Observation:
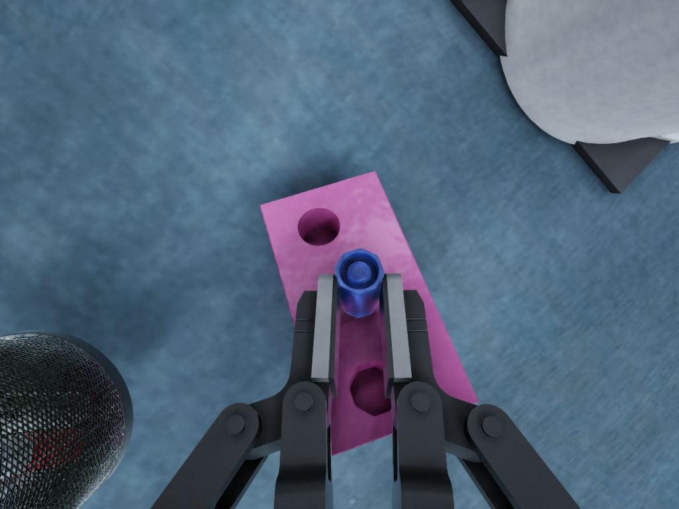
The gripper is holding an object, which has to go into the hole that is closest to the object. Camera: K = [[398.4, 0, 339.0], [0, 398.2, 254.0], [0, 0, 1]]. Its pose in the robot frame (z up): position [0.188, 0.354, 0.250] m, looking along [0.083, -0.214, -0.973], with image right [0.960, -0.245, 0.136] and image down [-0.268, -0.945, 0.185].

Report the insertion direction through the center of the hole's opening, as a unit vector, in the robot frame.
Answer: [0.00, -0.59, -0.81]
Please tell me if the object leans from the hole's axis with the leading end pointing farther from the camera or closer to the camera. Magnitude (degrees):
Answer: closer, 1°
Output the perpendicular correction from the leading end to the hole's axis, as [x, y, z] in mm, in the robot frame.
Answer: [-5.0, 3.6, -2.6]
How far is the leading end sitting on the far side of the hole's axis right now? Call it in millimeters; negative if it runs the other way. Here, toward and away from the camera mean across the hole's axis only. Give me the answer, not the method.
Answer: -2.9
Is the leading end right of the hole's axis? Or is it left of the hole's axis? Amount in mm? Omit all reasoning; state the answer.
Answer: right, 6.1 mm
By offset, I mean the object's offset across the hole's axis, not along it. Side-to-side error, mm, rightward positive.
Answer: 6.1 mm
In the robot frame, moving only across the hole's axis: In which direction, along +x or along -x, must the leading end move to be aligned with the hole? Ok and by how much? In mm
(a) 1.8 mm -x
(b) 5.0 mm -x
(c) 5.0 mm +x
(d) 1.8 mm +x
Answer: b
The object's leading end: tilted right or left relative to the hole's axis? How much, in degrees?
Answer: right, 1°
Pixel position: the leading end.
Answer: (359, 299)
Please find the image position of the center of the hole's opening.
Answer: (344, 299)
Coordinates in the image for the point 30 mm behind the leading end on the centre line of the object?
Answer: (359, 271)
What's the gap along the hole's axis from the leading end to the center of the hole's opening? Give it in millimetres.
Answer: 9.8 mm
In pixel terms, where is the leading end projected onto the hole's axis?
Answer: (344, 292)
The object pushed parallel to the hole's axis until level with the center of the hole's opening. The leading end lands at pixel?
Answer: (359, 306)
